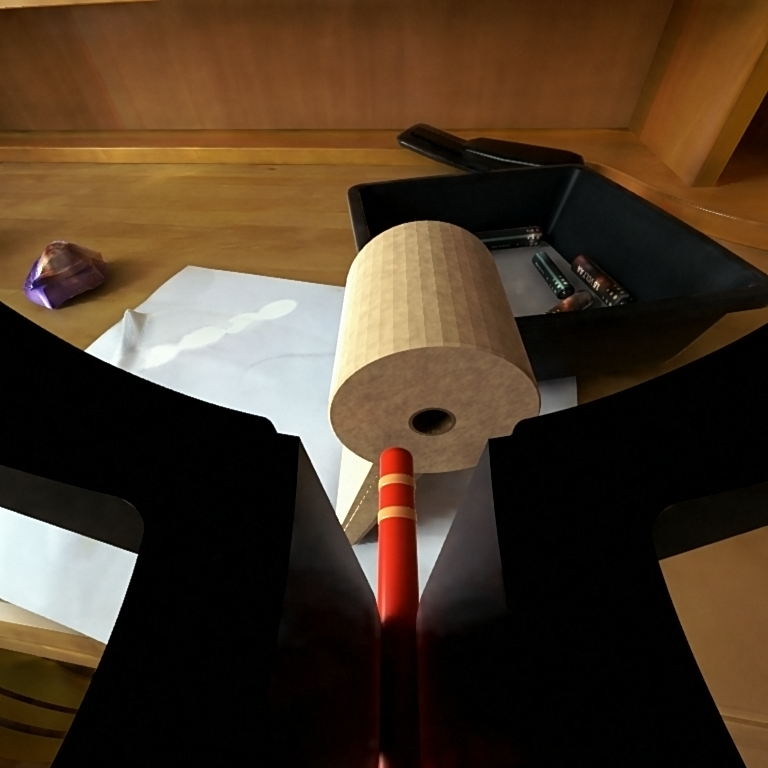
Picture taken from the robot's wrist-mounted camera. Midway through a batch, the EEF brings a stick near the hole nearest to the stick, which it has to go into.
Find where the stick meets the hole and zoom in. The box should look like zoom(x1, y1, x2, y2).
zoom(290, 370, 550, 630)
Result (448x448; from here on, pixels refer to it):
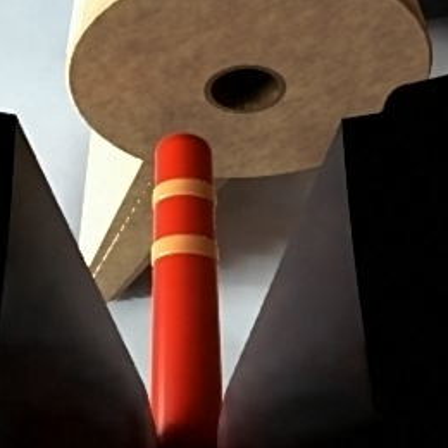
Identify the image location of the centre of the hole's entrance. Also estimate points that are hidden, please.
[245, 90]
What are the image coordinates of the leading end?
[183, 143]
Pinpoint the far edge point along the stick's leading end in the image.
[185, 157]
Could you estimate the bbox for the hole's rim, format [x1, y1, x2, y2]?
[210, 68, 280, 110]
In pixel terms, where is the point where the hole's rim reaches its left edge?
[210, 91]
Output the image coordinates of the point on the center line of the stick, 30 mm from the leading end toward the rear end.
[186, 411]
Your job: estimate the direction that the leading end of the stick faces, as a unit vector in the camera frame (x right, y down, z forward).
[0.01, -0.75, 0.66]
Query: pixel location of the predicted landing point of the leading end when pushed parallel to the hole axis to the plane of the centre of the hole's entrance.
[183, 106]
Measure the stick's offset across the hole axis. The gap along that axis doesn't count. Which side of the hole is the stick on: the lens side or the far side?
the far side
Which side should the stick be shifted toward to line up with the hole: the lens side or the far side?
the lens side
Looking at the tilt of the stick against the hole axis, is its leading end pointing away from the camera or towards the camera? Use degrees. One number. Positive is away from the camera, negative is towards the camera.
-1
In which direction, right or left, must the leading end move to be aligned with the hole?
right
